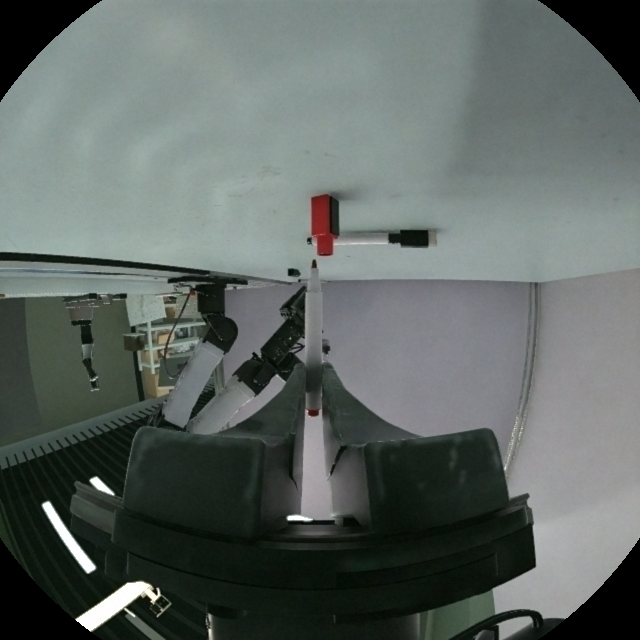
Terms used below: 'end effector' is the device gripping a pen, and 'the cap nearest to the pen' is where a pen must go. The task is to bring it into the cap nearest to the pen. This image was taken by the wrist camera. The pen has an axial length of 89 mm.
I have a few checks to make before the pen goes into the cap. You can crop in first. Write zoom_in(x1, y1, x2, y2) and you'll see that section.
zoom_in(260, 230, 360, 330)
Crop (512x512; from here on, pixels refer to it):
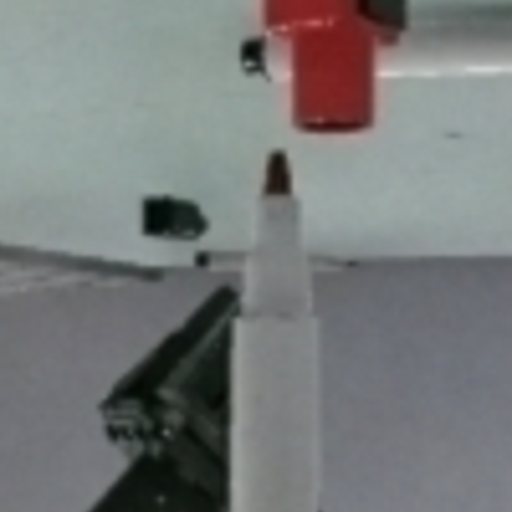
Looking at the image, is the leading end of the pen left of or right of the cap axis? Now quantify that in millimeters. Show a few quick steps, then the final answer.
Leading end at (278, 150), cap at (333, 127)
Gap along the axis ≈ 2.5 mm
Pushed straight in, it lands at (277, 127)
Its miss has a component of 55.4 px left
Scale that way ≈ 9.33 px/mm
Offset = 55.4 / 9.33 = 5.9 mm
So: left, 5.9 mm
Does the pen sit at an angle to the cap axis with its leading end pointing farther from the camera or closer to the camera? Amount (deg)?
0°
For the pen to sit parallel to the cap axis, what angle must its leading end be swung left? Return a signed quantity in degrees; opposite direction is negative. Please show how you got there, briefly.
Leading end at (278, 150)
30 mm back along its center line: (276, 429)
If it were straight, that would be at (279, 429)
The difference has a component of 3.9 px left
At about 9.37 px/mm, that's 3.9 / 9.37 = 0.4 mm
Its rear end leans asin(0.4 / 30) = 1° that way, so its leading end points right
So: 1
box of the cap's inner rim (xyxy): [299, 120, 367, 133]
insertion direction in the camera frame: [-0.01, -1.00, -0.06]
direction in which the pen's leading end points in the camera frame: [0.01, -1.00, -0.07]
